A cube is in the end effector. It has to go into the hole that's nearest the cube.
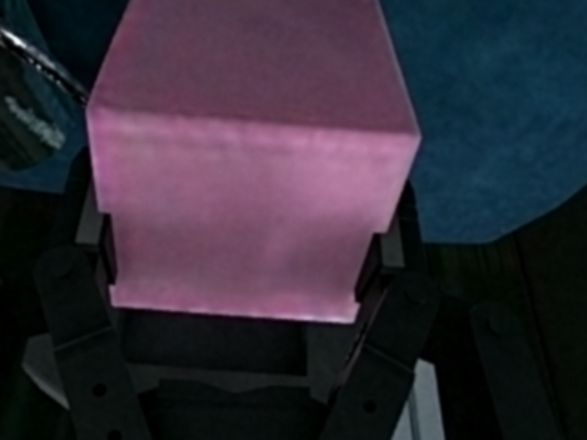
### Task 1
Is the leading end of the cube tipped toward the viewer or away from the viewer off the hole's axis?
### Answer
toward

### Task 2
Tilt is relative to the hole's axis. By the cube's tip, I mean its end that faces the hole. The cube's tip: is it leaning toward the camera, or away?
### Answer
toward

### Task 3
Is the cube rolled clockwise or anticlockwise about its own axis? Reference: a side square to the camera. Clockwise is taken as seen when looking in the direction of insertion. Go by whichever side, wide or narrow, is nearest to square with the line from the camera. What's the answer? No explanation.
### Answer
anticlockwise

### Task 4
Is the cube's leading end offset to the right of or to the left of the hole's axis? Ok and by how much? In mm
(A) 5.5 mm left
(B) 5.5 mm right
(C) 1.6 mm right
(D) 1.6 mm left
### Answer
B

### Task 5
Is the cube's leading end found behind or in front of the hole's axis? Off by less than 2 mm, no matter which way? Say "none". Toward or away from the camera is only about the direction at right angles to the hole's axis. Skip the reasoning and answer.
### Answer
none

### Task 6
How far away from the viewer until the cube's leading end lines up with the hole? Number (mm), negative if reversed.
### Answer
-0.5

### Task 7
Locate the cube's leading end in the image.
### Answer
(238, 229)

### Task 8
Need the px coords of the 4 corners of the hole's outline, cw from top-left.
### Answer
(140, 199), (307, 214), (307, 377), (109, 362)

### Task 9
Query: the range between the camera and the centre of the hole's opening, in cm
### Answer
22.4 cm

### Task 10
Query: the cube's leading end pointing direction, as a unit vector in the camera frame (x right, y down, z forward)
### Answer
[-0.10, 0.72, 0.69]

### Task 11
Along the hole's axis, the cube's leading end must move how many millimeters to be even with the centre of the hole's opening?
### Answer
40.4 mm

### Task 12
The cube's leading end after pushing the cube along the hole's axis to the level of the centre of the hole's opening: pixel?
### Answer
(231, 281)
